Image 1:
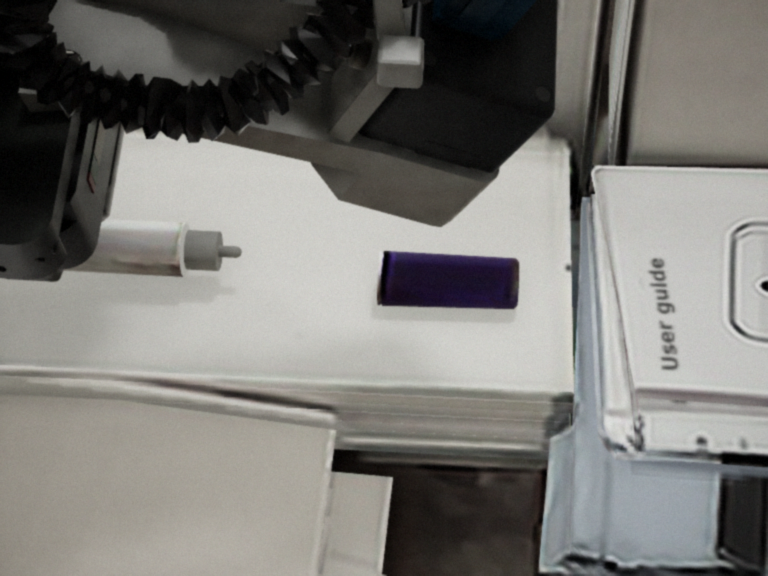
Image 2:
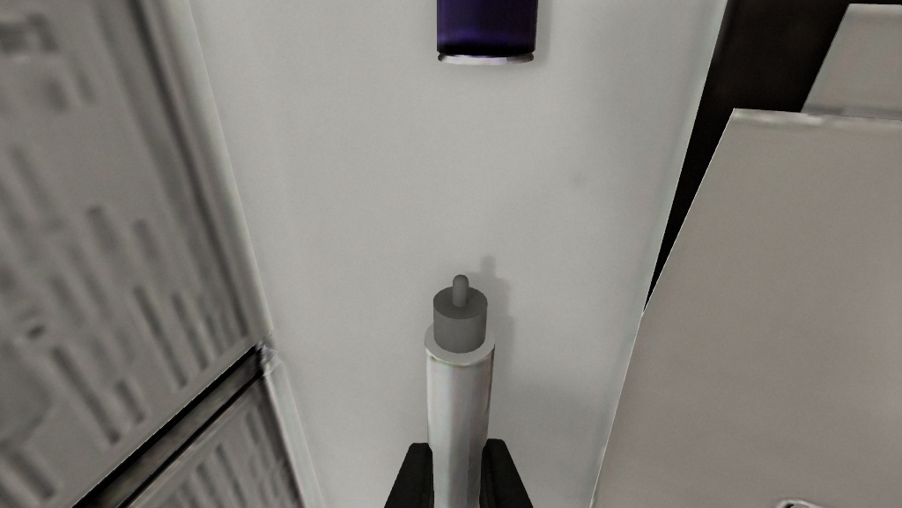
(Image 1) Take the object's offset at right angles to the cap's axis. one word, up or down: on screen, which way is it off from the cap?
up
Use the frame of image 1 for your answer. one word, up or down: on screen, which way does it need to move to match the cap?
down
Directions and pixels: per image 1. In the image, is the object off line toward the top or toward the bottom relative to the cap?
Toward the top
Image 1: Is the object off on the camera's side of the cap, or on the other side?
the camera's side
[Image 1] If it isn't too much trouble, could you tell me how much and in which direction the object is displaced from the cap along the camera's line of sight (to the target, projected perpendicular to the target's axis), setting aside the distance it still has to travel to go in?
2.0 mm toward the camera
